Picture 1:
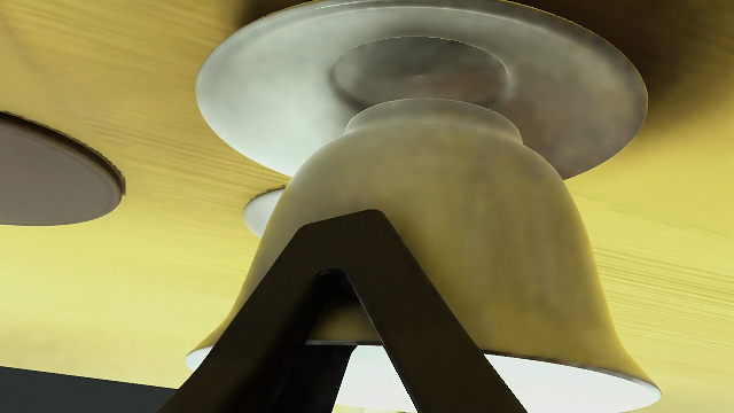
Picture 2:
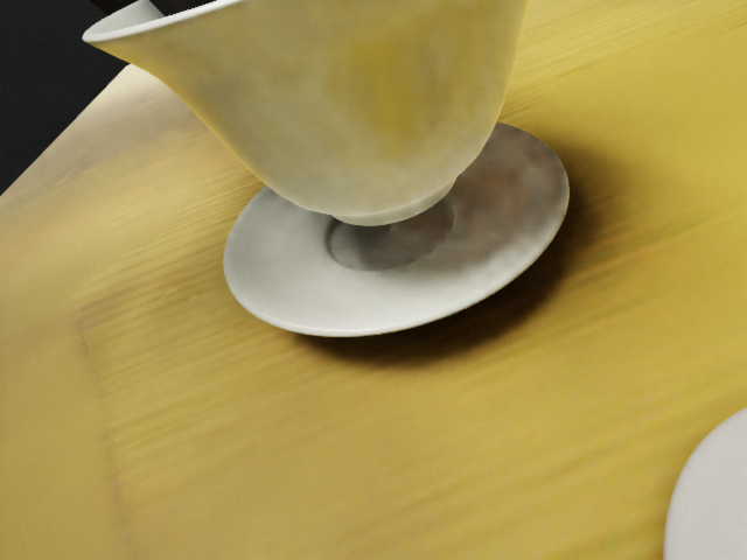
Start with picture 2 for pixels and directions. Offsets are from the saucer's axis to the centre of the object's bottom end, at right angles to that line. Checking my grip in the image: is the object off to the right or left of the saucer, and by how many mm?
Right, 3 mm

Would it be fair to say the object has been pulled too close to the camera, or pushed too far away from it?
pushed

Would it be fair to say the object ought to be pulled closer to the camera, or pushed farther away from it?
pulled
